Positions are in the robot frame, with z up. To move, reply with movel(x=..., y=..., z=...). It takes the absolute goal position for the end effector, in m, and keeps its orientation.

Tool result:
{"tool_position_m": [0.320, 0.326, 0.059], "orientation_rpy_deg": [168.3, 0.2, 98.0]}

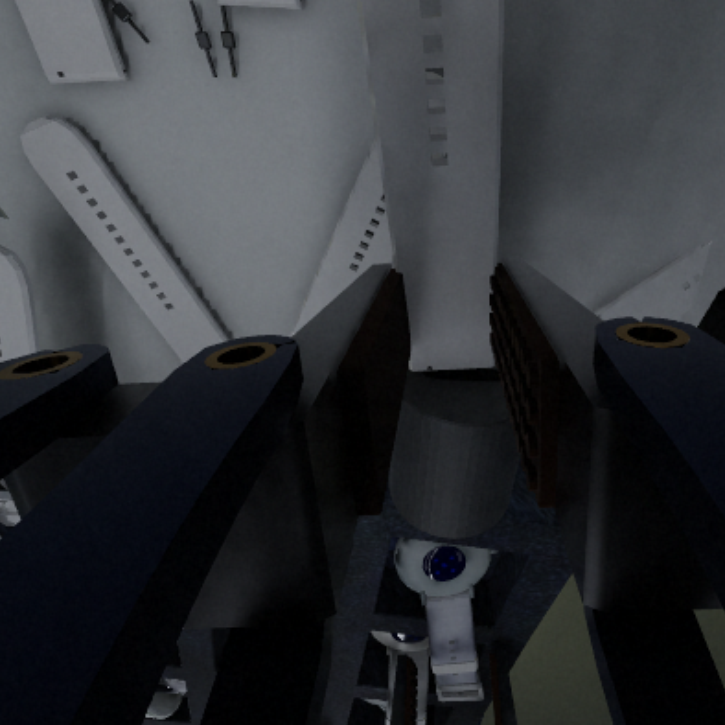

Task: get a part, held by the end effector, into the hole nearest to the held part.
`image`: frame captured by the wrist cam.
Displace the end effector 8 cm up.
movel(x=0.320, y=0.326, z=0.139)
